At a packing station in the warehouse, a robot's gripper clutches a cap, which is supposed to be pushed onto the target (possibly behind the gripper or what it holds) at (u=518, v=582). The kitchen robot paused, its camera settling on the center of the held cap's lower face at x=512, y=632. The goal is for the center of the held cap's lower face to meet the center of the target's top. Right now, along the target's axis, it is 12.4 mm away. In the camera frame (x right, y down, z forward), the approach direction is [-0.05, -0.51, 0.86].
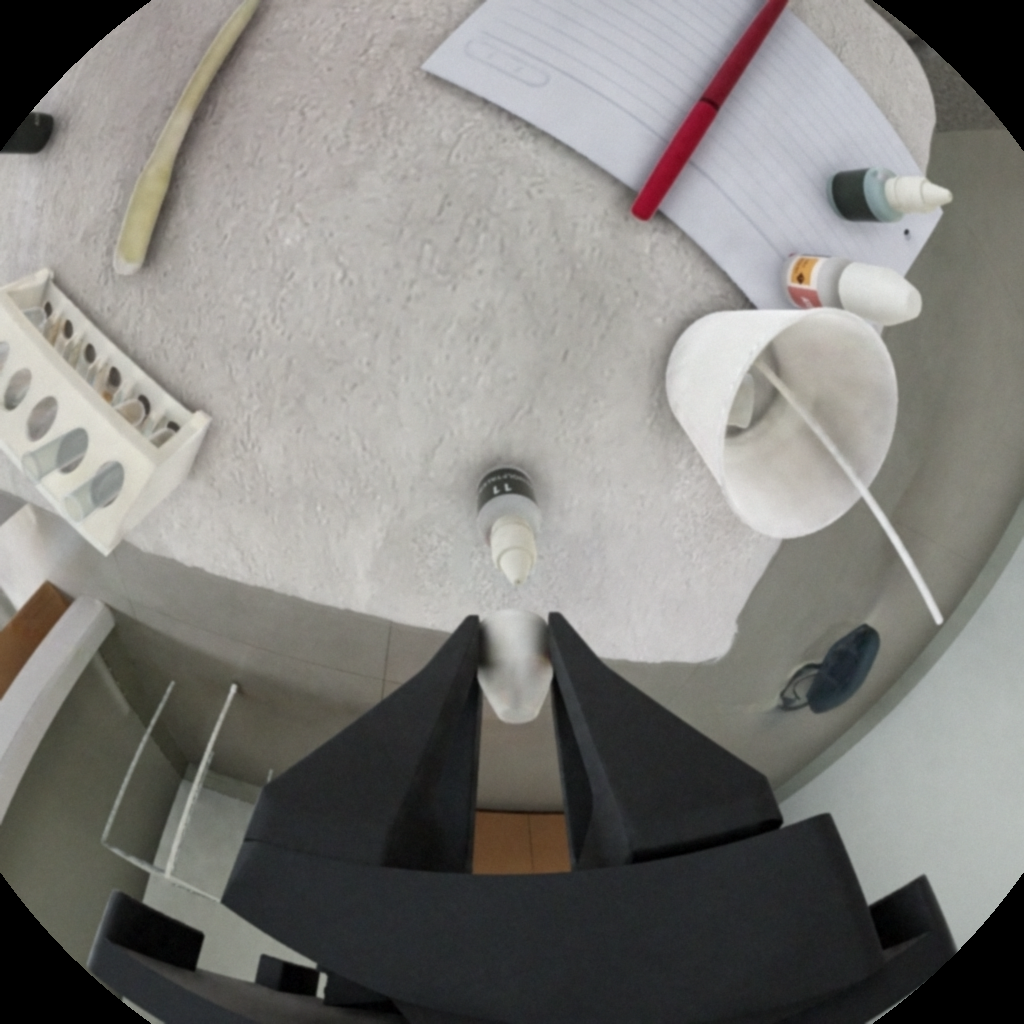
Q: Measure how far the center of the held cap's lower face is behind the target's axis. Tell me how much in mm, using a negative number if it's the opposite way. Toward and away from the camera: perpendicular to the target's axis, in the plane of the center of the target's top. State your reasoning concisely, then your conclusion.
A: Leading end at x=512, y=632, target at x=518, y=582
Gap along the axis ≈ 12.4 mm
Pushed straight on, it lands at x=510, y=600
Its miss has a component of 18.1 px away from the viewer
Scale that way ≈ 2.62 px/mm
Offset = 18.1 / 2.62 = 6.9 mm
Answer: 6.9

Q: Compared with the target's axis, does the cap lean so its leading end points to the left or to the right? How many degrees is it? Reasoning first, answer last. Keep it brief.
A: Leading end at x=512, y=632
20 mm back along its center line: x=516, y=695
If it were straight, that would be at x=517, y=692
The difference has a component of 0.7 px to the left
At about 4.24 px/mm, that's 0.7 / 4.24 = 0.2 mm
Its back end leans asin(0.2 / 20) = 1° that way, so its leading end points to the right
Answer: right, 1°

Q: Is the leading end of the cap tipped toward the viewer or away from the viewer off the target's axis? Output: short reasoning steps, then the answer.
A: Leading end at x=512, y=632
20 mm back along its center line: x=516, y=695
If it were straight, that would be at x=517, y=692
The difference has a component of 3.5 px away from the viewer
At about 2.36 px/mm, that's 3.5 / 2.36 = 1.5 mm
Its back end leans asin(1.5 / 20) = 4° that way, so its leading end points toward the viewer
Answer: toward

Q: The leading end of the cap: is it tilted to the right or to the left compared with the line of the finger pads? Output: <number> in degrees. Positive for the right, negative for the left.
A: -2
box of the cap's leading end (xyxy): [476, 607, 548, 653]
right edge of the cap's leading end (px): x=548, y=628
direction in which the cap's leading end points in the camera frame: [-0.05, -0.57, 0.82]
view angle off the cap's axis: 51°
